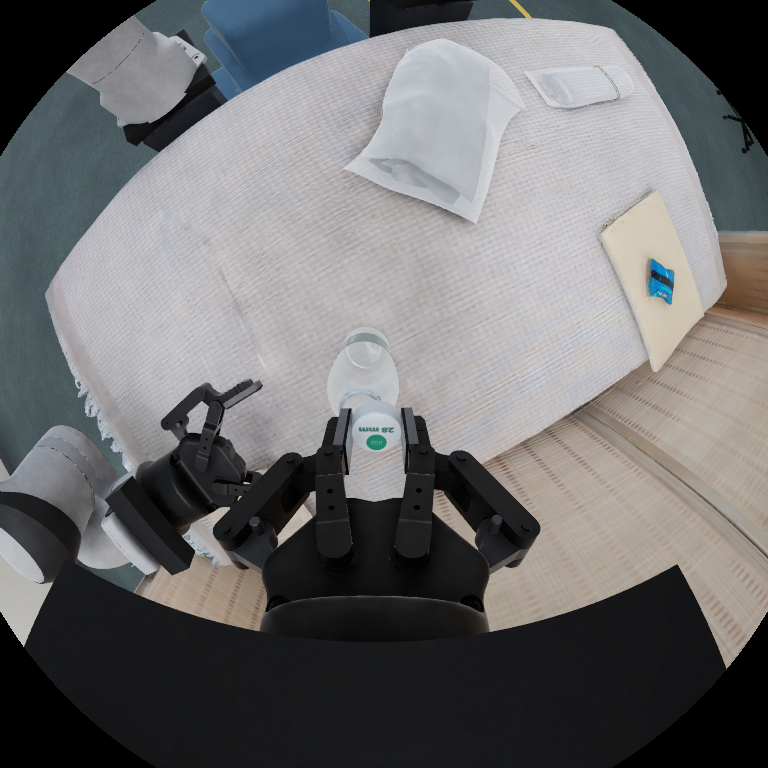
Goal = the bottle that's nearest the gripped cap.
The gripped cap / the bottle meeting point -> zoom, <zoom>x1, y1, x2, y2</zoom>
<zoom>320, 360, 430, 470</zoom>
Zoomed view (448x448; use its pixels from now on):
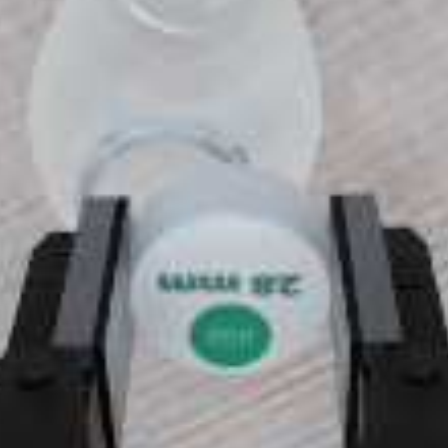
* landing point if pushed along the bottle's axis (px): (230, 235)
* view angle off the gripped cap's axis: 35°

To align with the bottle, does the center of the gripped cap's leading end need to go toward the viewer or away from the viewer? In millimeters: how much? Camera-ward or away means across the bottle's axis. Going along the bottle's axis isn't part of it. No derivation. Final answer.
away, 1.8 mm

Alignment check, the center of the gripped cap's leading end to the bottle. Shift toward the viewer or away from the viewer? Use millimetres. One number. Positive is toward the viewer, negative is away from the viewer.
-1.8
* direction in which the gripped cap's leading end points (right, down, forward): [-0.02, -0.48, 0.88]
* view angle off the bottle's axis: 23°
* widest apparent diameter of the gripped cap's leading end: 200 px
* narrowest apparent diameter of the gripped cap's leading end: 162 px
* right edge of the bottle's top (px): (248, 245)
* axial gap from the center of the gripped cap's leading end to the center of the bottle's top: 4.8 mm
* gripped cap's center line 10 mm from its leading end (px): (230, 286)
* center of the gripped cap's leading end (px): (230, 247)

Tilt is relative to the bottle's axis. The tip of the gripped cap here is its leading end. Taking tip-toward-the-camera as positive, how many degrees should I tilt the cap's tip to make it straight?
-12 degrees

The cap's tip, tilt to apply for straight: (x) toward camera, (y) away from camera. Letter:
y
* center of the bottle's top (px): (165, 244)
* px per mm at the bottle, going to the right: 6.3
